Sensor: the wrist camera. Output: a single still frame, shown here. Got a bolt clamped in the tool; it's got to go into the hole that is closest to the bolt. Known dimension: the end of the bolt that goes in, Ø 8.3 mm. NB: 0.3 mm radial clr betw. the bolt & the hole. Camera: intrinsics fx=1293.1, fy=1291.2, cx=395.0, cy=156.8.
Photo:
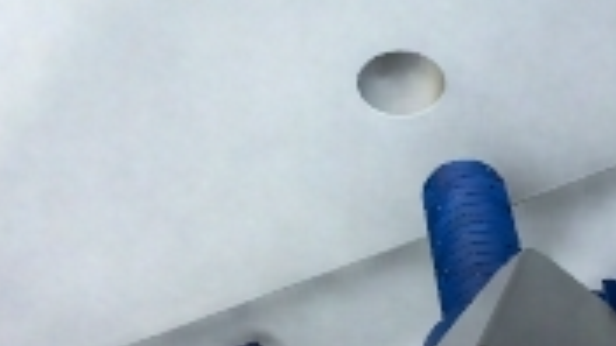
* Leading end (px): [463, 191]
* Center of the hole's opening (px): [401, 85]
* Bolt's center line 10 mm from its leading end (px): [477, 262]
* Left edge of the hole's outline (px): [357, 85]
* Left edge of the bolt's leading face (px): [421, 194]
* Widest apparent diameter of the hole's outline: 86 px
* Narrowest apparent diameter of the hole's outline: 63 px
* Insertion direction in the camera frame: [0.02, -0.71, 0.70]
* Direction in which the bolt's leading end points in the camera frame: [-0.09, -0.64, 0.76]
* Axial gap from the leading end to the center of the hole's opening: 13.3 mm
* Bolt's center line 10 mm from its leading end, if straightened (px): [465, 270]
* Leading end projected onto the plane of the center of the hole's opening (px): [461, 98]
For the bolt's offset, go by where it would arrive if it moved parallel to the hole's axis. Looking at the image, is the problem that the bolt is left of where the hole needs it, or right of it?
It's right of it.
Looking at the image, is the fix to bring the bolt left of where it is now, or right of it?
The fix is to bring it left.
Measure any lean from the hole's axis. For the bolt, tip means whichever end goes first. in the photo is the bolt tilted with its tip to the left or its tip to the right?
left
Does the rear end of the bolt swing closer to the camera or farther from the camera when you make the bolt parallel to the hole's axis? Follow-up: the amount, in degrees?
6° farther
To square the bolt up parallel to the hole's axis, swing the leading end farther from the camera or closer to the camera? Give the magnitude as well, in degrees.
6° closer
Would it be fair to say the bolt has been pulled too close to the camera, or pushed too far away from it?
pushed
